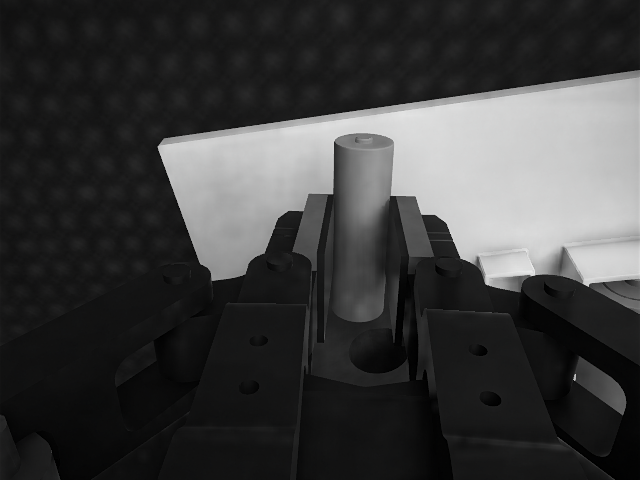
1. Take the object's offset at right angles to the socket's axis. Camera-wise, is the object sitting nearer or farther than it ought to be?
farther
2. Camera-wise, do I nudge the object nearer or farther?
nearer
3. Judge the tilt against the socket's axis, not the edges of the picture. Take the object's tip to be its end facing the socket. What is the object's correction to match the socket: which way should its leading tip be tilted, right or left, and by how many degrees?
Right, 10 degrees
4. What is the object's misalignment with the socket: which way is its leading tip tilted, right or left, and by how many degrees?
Left, 10 degrees
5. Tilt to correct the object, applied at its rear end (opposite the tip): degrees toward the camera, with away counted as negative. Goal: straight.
7°
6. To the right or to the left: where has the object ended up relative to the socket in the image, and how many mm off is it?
To the left, 4 mm
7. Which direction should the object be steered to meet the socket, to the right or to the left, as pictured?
It should be steered to the right.
